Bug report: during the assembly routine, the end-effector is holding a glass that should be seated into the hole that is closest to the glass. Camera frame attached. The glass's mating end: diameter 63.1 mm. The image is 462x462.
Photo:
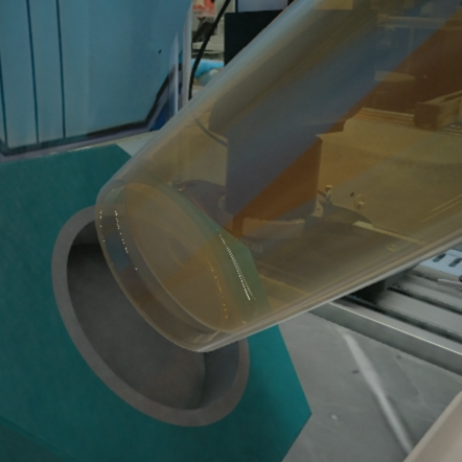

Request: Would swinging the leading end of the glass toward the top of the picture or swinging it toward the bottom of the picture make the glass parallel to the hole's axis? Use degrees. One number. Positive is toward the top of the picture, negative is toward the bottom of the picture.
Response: -6
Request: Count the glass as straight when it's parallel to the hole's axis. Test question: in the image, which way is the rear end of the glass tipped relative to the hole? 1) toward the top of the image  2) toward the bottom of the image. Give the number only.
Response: 2
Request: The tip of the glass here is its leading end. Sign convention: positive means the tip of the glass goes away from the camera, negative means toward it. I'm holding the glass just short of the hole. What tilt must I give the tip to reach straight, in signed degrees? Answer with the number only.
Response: 9
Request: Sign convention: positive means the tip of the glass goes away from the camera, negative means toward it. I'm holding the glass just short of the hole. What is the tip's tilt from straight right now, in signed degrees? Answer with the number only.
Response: -9
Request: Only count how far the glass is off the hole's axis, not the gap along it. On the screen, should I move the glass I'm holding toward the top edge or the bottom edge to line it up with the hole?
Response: bottom
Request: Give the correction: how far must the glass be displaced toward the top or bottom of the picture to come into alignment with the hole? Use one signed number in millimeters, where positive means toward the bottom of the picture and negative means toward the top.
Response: +9.0 mm
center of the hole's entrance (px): (160, 304)
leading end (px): (164, 263)
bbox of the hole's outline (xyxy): [67, 215, 238, 409]
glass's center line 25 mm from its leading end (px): (229, 220)
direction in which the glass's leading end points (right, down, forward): [-0.77, 0.53, 0.37]
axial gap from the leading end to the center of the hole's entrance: 9.6 mm
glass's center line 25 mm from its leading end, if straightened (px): (219, 216)
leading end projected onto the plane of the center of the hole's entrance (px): (144, 279)
